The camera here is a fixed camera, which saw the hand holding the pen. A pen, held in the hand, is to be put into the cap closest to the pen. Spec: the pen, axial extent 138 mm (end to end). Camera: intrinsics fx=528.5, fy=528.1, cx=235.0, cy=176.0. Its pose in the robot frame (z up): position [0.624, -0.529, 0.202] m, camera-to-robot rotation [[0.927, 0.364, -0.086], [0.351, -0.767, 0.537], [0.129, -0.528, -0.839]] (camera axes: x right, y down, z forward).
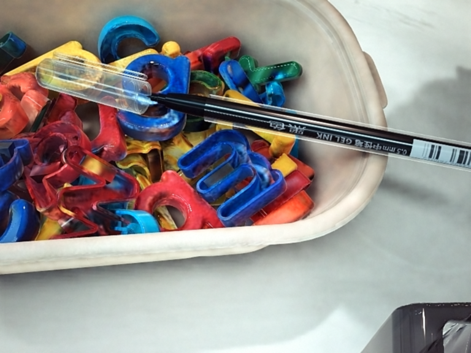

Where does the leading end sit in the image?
(145, 95)
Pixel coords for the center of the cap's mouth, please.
(144, 98)
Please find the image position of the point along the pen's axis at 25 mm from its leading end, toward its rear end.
(224, 110)
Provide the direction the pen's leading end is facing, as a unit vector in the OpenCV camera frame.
[-0.97, -0.20, 0.13]
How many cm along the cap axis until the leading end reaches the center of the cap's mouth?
0.14 cm
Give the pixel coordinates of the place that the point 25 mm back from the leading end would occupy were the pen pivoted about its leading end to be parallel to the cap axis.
(221, 115)
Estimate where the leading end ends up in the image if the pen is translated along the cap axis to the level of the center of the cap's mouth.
(141, 94)
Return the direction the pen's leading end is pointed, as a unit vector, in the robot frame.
[-0.98, -0.12, -0.13]
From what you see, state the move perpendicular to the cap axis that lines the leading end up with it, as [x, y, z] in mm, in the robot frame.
[0.4, 0.9, -2.4]
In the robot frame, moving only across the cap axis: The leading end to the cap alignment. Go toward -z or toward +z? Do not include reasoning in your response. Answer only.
-z
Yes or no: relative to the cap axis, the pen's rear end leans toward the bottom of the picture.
No
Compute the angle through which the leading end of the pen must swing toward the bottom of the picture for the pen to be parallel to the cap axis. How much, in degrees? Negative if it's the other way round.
-4
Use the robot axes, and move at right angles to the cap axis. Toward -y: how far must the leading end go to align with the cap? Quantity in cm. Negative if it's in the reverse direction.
-0.09
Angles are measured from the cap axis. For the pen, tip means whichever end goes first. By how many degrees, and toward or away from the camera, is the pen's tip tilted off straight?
6 degrees, toward the camera.
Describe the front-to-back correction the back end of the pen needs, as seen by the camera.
Leaning toward the camera
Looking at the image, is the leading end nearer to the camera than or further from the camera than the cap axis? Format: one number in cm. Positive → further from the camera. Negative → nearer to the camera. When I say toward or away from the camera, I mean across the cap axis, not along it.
-0.25
